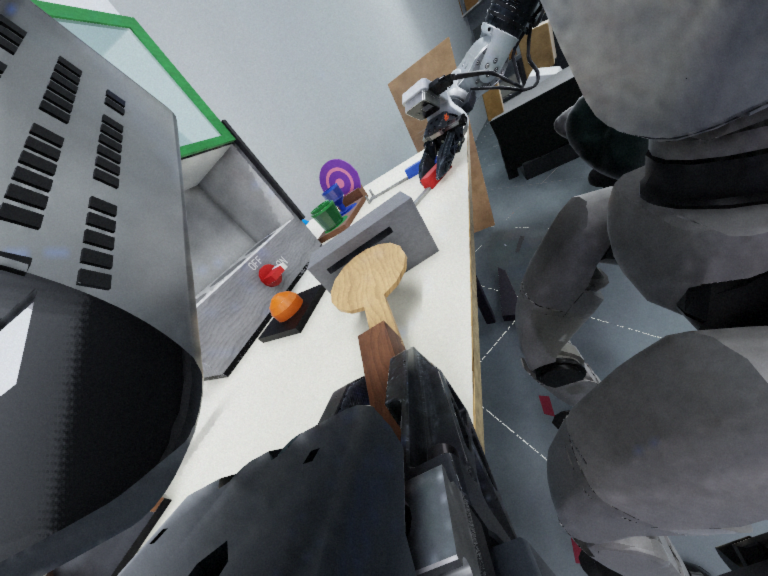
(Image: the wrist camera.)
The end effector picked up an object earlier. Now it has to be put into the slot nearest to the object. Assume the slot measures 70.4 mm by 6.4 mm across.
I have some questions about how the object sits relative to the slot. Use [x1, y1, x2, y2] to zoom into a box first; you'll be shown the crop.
[260, 180, 460, 380]
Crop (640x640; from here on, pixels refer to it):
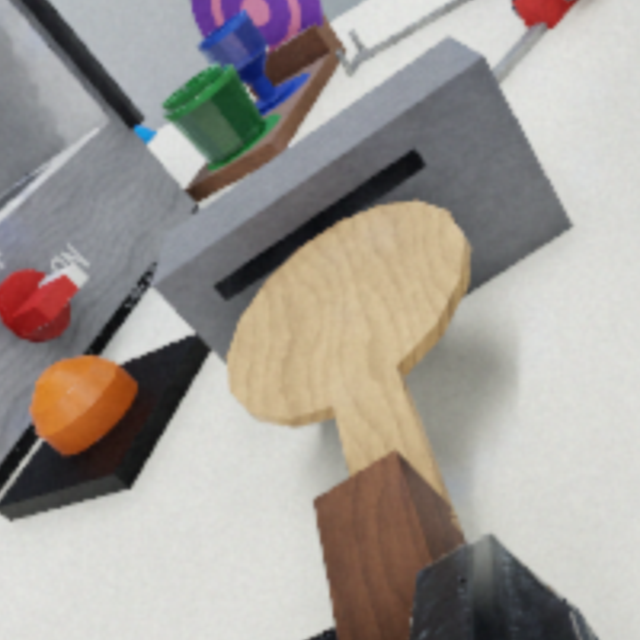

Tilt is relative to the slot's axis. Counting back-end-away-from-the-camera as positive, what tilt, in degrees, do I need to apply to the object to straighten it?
-7 degrees

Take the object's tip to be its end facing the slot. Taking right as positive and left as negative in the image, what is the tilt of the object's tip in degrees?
-2°

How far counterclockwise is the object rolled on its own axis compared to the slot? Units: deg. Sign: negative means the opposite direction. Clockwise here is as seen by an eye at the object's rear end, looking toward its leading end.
1

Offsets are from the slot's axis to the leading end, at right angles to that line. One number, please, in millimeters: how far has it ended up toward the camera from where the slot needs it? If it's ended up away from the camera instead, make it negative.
-2 mm

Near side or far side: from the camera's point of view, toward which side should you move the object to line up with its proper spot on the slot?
Near side
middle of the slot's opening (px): [318, 226]
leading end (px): [322, 240]
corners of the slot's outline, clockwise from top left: [212, 286], [415, 147], [427, 165], [226, 301]
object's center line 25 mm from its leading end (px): [336, 286]
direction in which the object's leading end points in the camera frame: [-0.22, -0.58, 0.78]

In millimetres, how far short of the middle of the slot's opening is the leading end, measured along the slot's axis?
Can't tell exactly at this size: probably 0 to 9 mm. A closer look would help.
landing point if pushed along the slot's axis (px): [321, 234]
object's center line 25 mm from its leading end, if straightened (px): [330, 276]
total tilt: 8°
